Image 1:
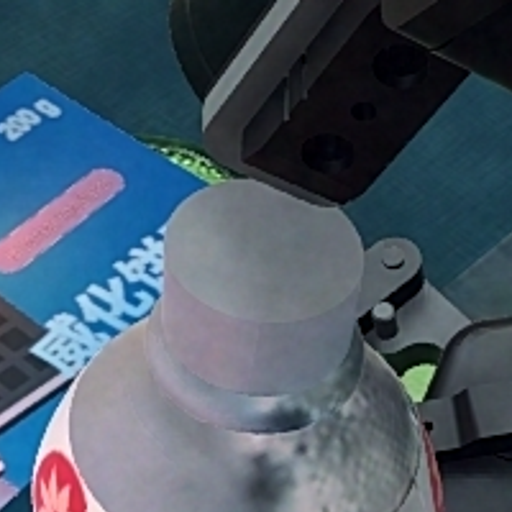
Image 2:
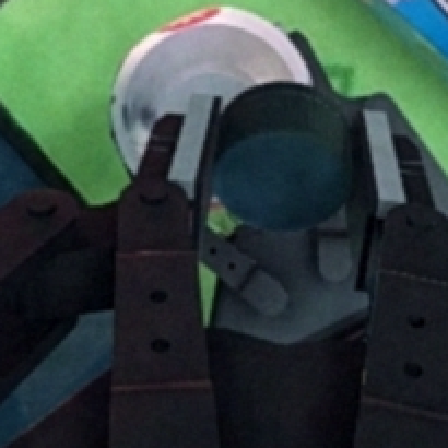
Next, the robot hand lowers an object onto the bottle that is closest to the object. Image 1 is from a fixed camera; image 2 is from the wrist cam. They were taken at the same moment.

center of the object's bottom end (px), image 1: (266, 78)
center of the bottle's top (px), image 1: (265, 247)
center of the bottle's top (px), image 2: (211, 125)
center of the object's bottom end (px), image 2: (283, 134)
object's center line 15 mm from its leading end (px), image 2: (281, 177)
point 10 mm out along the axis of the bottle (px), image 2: (211, 130)
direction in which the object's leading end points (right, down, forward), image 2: [0.04, -0.54, 0.84]
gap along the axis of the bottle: 0.0141 m
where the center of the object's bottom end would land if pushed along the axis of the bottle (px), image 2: (279, 128)
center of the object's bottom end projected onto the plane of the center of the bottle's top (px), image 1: (258, 158)
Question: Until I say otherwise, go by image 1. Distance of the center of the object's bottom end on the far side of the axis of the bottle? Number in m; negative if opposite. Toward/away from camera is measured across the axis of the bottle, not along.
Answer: 0.0170
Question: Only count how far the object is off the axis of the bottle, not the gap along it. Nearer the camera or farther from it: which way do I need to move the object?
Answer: Nearer the camera.
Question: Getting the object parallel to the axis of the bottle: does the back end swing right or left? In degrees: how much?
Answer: left, 32°
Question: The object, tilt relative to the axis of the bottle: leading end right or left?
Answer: left
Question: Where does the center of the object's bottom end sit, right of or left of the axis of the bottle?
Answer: left
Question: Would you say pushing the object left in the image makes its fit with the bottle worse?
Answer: Yes
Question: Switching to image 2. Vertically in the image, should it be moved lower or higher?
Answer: Higher
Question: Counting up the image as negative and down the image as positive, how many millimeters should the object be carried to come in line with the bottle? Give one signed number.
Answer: -0.7 mm
